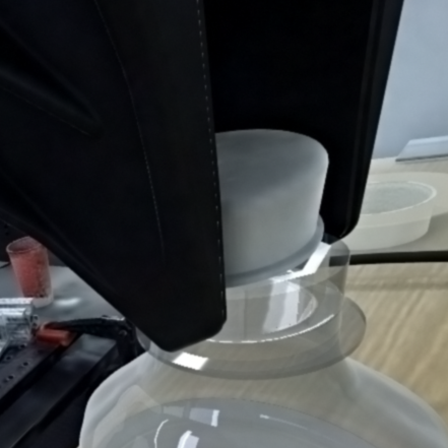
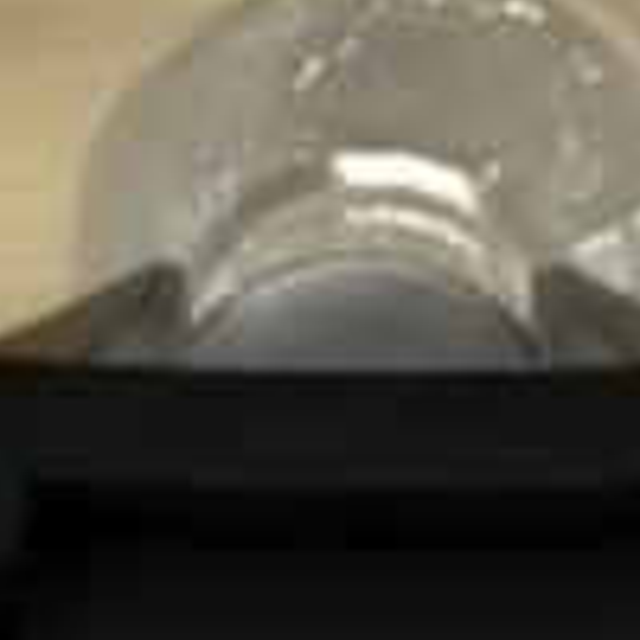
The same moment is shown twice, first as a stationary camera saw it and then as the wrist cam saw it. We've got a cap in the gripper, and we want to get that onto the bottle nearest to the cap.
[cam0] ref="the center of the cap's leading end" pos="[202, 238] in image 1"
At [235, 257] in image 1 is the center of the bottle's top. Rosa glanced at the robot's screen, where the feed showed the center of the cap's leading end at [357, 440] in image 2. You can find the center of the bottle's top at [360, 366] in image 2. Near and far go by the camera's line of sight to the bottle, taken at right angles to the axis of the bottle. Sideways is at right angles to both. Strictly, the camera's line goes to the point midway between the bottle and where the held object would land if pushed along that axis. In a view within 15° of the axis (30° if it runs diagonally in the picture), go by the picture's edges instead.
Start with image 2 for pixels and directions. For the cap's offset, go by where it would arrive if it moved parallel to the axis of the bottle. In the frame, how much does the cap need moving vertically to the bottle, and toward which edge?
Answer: 5.2 mm, toward the top edge
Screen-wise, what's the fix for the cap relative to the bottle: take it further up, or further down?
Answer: Take it further up on the screen.
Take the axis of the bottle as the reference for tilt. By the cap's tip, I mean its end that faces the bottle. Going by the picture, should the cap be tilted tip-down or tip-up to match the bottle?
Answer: tip-up
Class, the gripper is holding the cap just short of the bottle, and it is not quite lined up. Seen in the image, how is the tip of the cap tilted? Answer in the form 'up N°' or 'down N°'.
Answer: down 8°
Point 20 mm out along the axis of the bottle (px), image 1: [236, 120]
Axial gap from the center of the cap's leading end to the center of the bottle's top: 2.6 mm
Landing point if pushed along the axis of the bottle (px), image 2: [360, 433]
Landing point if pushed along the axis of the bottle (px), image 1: [203, 252]
